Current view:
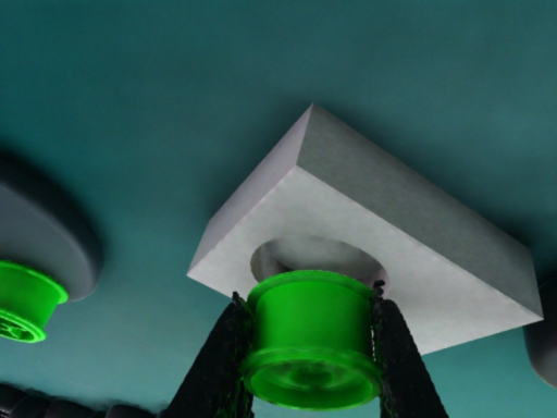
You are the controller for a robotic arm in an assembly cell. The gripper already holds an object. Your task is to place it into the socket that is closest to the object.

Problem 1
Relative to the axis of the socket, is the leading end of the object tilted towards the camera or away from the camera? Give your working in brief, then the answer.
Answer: Leading end at (312, 303)
20 mm back along its center line: (311, 380)
If it were straight, that would be at (298, 379)
The difference has a component of 1.3 px towards the camera
At about 1.51 px/mm, that's 1.3 / 1.51 = 0.9 mm
Its tail end leans asin(0.9 / 20) = 3° that way, so its leading end points away from the camera
Final answer: away
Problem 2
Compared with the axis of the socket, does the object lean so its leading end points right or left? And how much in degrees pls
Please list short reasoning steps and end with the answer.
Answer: Leading end at (312, 303)
20 mm back along its center line: (311, 380)
If it were straight, that would be at (298, 379)
The difference has a component of 12.6 px right
At about 4.38 px/mm, that's 12.6 / 4.38 = 2.9 mm
Its tail end leans asin(2.9 / 20) = 8° that way, so its leading end points left
Final answer: left, 8°
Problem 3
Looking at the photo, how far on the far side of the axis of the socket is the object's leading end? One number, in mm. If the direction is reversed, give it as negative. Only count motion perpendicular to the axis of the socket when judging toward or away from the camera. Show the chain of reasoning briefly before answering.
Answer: Leading end at (312, 303), socket at (318, 278)
Gap along the axis ≈ 7.8 mm
Pushed straight in, it lands at (317, 278)
Its miss has a component of 0.4 px towards the camera
Scale that way ≈ 1.94 px/mm
Offset = 0.4 / 1.94 = 0.2 mm
Final answer: -0.2
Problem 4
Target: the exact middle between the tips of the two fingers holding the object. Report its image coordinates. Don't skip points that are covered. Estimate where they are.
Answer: (311, 305)
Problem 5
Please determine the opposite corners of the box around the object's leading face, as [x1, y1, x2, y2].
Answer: [248, 265, 379, 333]
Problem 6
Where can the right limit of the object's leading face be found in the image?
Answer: (378, 309)
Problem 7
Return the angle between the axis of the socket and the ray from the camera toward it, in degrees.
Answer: 58°
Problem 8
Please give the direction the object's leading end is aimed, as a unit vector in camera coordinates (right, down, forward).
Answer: [0.07, -0.73, 0.68]
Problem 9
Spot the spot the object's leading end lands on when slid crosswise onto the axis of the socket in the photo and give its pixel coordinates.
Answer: (313, 304)
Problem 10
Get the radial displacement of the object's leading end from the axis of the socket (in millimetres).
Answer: 0.3 mm
